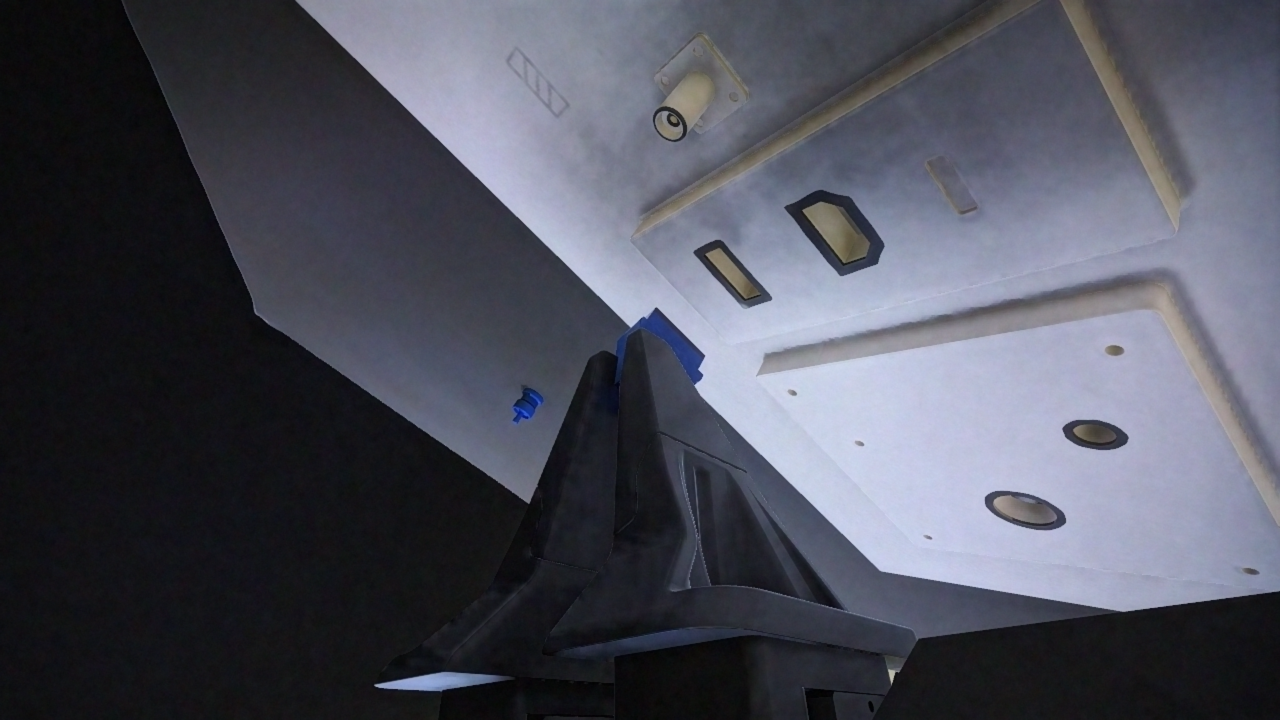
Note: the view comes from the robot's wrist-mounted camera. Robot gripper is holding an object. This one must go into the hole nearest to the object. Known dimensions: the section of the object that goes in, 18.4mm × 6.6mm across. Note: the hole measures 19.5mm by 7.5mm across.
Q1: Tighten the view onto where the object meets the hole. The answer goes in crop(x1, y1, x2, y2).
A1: crop(600, 200, 800, 400)
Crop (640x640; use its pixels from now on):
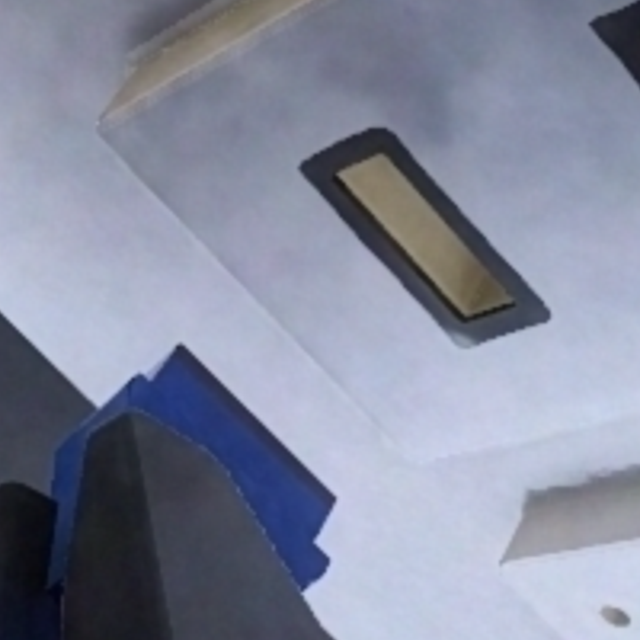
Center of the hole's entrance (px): (423, 241)
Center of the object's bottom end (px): (234, 442)
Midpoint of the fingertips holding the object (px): (95, 483)
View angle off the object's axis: 34°
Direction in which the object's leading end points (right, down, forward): [0.35, -0.50, 0.79]
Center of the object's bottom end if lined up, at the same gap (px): (283, 473)
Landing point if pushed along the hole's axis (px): (377, 212)
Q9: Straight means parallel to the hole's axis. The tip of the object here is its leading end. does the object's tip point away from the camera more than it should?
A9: yes
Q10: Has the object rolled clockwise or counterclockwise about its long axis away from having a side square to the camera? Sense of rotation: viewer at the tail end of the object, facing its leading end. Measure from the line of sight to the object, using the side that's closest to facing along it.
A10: Clockwise
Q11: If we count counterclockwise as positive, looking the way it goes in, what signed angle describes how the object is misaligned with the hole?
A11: 10°
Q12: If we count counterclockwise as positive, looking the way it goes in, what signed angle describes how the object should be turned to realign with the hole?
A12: -10°
